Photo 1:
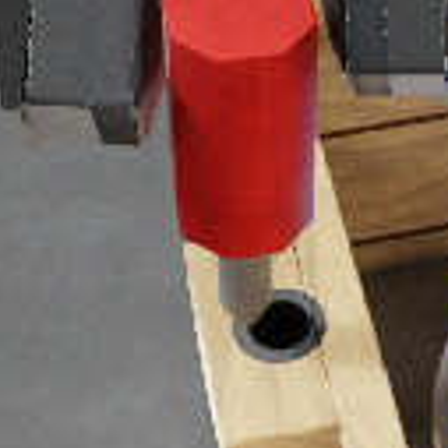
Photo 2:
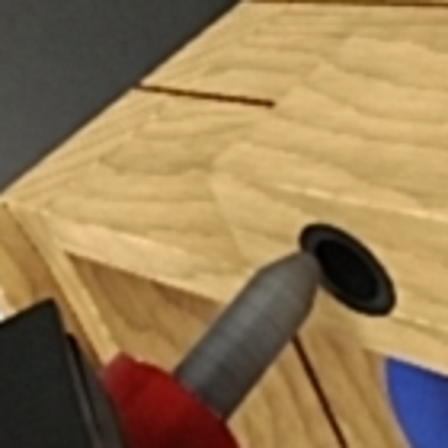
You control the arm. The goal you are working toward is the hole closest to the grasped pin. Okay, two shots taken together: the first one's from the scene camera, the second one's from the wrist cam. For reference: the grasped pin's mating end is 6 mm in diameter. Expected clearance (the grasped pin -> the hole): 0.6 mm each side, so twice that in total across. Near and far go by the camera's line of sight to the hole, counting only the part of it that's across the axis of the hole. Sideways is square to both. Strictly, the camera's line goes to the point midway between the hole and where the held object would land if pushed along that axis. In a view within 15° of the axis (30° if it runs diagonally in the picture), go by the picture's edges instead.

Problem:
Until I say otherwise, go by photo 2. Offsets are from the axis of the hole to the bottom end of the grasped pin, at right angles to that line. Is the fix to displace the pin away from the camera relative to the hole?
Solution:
Yes

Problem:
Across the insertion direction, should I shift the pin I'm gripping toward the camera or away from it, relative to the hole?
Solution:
I should shift it away from the camera.

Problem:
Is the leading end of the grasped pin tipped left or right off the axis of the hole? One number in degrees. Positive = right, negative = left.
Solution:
-3

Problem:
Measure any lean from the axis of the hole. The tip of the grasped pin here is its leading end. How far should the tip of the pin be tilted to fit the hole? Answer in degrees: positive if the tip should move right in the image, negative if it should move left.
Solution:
+3°
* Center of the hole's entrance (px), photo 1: (279, 325)
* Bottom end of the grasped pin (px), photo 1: (246, 316)
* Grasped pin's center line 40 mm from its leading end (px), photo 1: (240, 55)
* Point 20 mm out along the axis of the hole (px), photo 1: (267, 212)
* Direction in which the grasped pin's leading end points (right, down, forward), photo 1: [-0.10, 0.67, 0.74]
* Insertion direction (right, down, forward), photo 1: [-0.03, 0.65, 0.76]
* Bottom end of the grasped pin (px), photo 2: (309, 260)
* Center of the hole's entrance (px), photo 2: (346, 270)
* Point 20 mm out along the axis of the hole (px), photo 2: (202, 431)
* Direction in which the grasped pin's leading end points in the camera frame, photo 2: [0.59, -0.58, 0.56]
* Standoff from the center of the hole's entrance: 3.1 mm
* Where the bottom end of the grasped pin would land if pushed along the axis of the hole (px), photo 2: (330, 238)
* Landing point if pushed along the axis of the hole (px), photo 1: (248, 333)

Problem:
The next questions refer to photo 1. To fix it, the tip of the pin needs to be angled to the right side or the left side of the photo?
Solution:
It needs to be angled to the right side.

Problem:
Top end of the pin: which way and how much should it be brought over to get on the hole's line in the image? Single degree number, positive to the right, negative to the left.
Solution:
-4°

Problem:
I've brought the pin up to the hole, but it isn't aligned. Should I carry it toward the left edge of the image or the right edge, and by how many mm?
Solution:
The right edge, 3.7 mm

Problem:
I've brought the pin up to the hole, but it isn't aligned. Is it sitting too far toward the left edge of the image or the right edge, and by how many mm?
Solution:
The left edge, 3.7 mm
